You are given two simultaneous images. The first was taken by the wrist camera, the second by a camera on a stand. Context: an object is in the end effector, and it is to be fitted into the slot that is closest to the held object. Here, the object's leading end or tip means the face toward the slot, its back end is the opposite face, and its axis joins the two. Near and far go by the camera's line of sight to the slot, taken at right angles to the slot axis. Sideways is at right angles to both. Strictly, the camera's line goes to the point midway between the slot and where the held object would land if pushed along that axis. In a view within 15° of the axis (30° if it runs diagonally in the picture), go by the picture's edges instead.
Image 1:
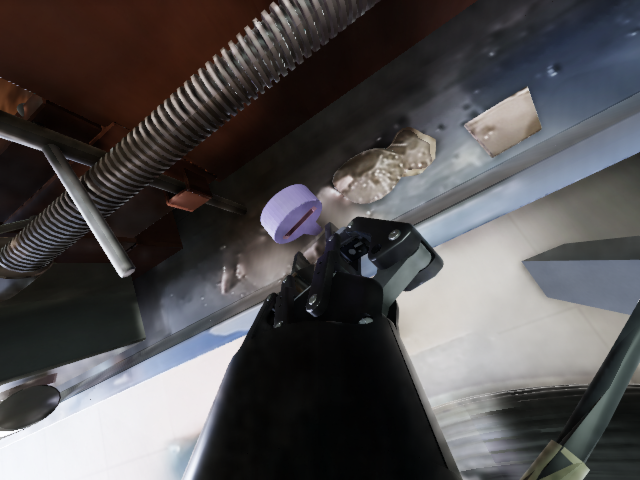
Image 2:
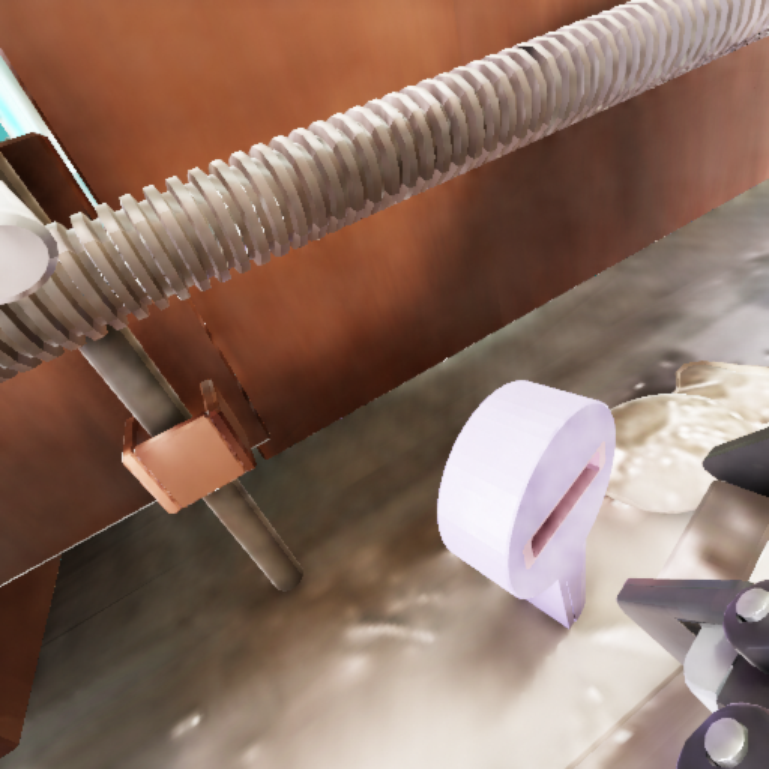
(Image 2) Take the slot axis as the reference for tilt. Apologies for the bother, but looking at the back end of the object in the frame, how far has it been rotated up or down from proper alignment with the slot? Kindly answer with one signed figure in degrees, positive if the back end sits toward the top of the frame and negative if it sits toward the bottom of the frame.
-2°

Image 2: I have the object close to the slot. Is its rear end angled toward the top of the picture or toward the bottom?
Bottom

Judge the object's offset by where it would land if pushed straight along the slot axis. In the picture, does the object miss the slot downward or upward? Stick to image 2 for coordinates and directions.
It misses upward in the picture.

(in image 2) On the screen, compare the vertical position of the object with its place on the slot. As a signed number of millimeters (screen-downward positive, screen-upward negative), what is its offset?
-3 mm

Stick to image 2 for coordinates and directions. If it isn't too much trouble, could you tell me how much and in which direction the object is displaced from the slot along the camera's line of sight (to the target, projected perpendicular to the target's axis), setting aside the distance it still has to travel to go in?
2 mm toward the camera
